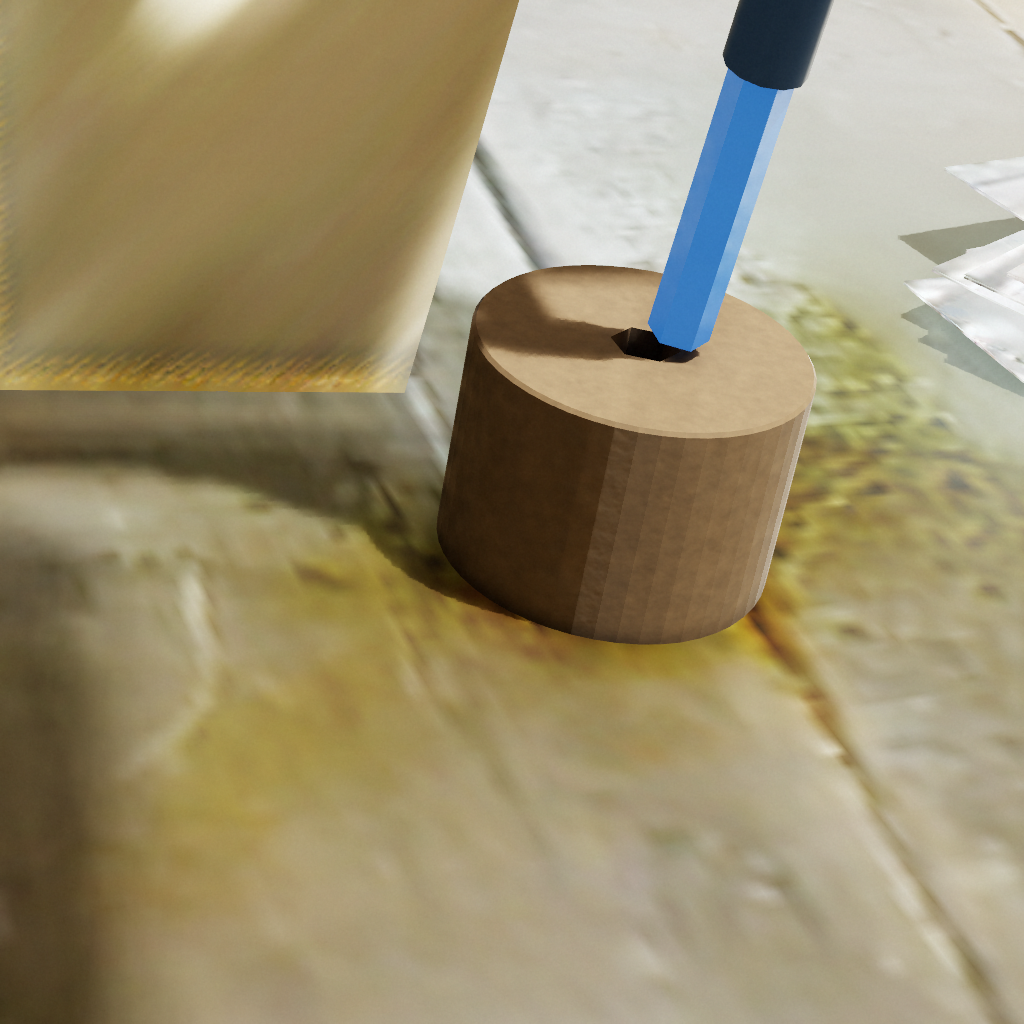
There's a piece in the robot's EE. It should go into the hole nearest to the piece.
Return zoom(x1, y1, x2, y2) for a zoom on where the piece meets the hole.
zoom(450, 110, 770, 430)
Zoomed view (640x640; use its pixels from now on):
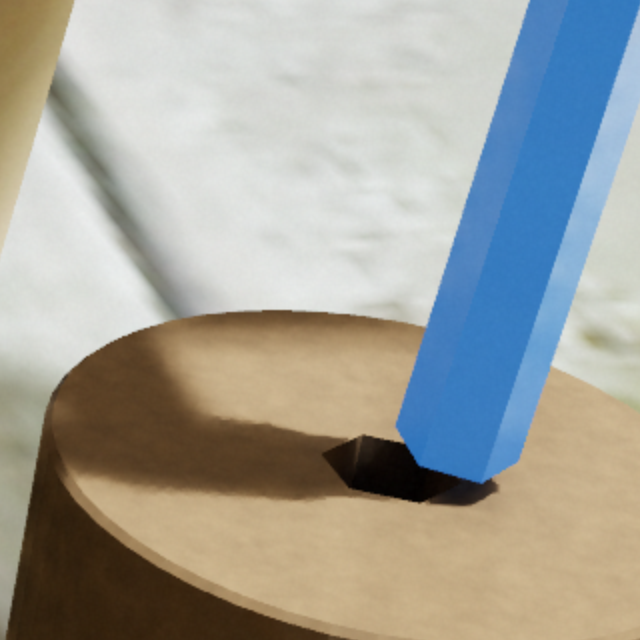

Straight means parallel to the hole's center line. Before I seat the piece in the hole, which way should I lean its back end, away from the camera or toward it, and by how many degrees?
Away from the camera, by 7.3 degrees.

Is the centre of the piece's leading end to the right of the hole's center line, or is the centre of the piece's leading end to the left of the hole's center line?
Right

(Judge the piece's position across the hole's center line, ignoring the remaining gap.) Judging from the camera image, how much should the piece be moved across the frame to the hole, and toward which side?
4.3 mm toward the left
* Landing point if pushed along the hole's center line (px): [449, 477]
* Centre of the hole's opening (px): [391, 468]
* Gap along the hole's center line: 2.8 mm
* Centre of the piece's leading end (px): [456, 444]
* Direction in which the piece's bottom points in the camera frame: [-0.22, 0.75, 0.62]

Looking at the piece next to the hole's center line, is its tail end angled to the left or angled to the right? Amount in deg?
Right, 4.5°

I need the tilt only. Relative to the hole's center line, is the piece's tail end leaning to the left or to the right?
Right
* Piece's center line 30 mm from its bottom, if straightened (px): [541, 67]
